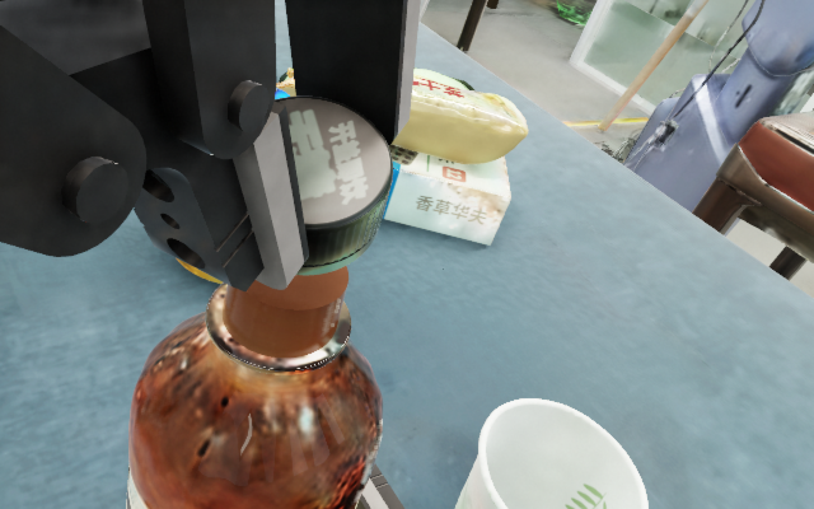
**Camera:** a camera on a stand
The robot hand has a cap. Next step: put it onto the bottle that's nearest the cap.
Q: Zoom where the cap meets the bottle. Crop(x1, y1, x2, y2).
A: crop(160, 60, 440, 340)
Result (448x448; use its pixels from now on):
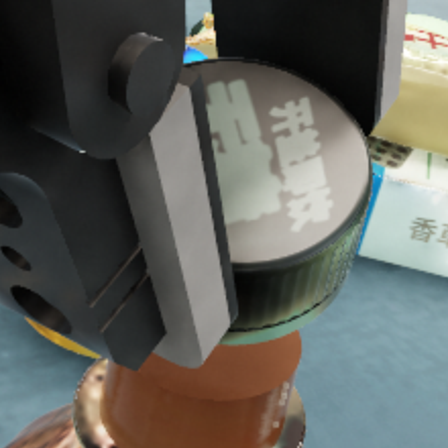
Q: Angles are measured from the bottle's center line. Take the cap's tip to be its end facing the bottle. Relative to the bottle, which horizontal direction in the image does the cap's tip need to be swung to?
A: Left
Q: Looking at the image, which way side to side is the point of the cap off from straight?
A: Right
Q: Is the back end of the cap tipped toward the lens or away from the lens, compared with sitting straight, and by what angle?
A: Toward the lens, 22°
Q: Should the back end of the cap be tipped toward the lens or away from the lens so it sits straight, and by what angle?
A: Away from the lens, 22°
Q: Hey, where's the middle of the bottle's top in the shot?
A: (210, 333)
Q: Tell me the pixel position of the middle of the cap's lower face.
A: (231, 235)
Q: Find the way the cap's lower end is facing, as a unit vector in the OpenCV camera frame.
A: [-0.18, 0.48, 0.86]
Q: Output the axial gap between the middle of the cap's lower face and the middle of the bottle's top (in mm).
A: 16 mm
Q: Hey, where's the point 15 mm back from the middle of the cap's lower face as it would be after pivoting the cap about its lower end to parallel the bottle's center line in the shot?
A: (251, 130)
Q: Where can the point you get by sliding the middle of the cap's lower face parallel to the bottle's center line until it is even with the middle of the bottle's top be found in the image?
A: (212, 334)
